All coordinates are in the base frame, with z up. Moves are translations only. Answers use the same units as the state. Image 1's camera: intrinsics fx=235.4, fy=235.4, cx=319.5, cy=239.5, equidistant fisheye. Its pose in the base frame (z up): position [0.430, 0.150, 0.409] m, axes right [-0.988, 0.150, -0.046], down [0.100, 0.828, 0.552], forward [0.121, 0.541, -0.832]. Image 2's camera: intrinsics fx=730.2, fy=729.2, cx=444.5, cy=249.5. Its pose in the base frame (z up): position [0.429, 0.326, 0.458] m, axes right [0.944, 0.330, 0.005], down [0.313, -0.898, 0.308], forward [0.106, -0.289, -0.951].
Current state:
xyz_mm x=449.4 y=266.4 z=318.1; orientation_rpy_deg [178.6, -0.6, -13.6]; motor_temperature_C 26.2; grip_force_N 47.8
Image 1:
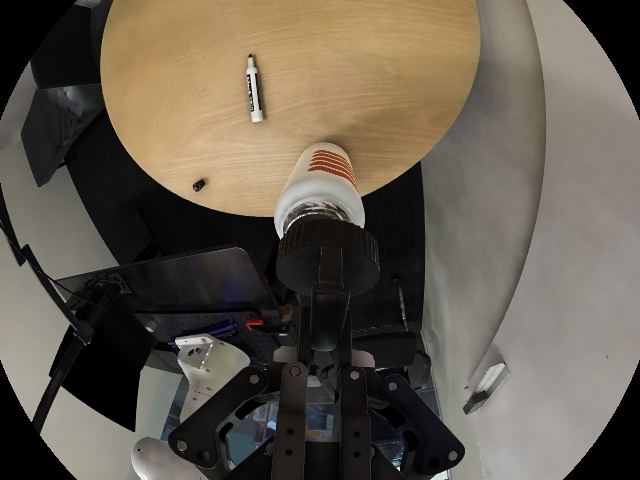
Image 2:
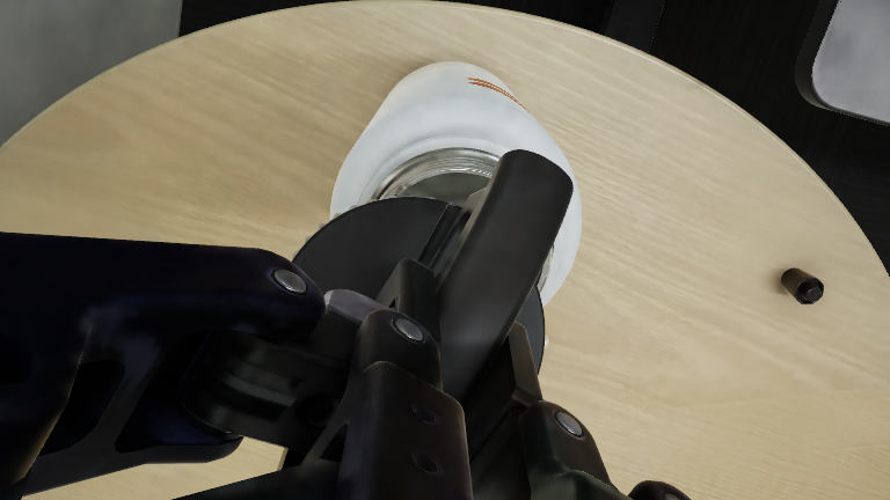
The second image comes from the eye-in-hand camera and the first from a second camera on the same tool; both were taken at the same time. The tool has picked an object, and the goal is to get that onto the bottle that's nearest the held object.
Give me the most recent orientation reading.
[178.6, -0.6, -13.6]

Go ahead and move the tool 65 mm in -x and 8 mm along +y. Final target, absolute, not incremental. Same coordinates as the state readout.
x=384.4 y=274.4 z=318.1
